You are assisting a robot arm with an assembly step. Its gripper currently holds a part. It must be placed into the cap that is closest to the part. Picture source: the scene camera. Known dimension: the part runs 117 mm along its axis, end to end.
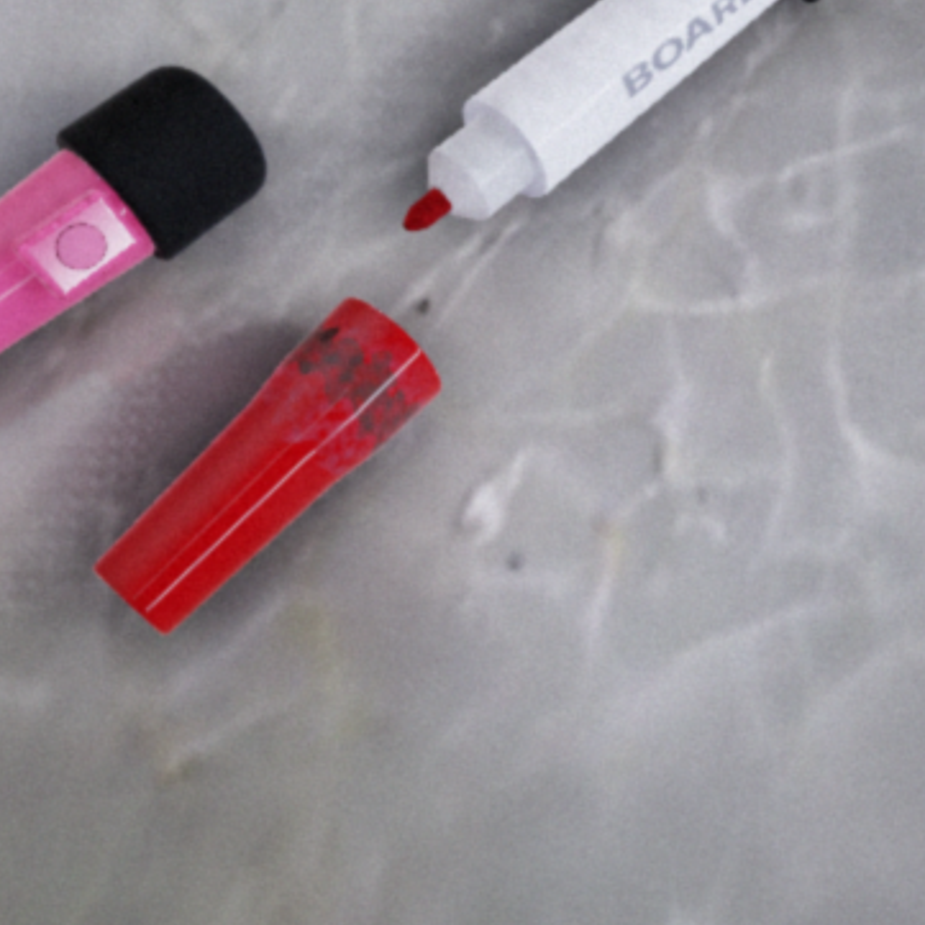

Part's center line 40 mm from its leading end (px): (649, 34)
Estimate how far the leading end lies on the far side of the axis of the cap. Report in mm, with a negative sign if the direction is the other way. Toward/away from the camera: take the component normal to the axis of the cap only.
1
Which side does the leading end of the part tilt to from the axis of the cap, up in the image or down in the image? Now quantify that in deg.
Up, 4°
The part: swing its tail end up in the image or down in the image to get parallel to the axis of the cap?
Up
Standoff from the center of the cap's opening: 10 mm
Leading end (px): (404, 229)
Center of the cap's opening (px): (393, 345)
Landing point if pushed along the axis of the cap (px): (336, 291)
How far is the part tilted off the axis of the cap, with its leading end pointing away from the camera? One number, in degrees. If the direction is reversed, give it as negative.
2
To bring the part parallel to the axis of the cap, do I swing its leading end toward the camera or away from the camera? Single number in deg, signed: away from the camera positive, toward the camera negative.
-2
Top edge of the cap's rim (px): (350, 301)
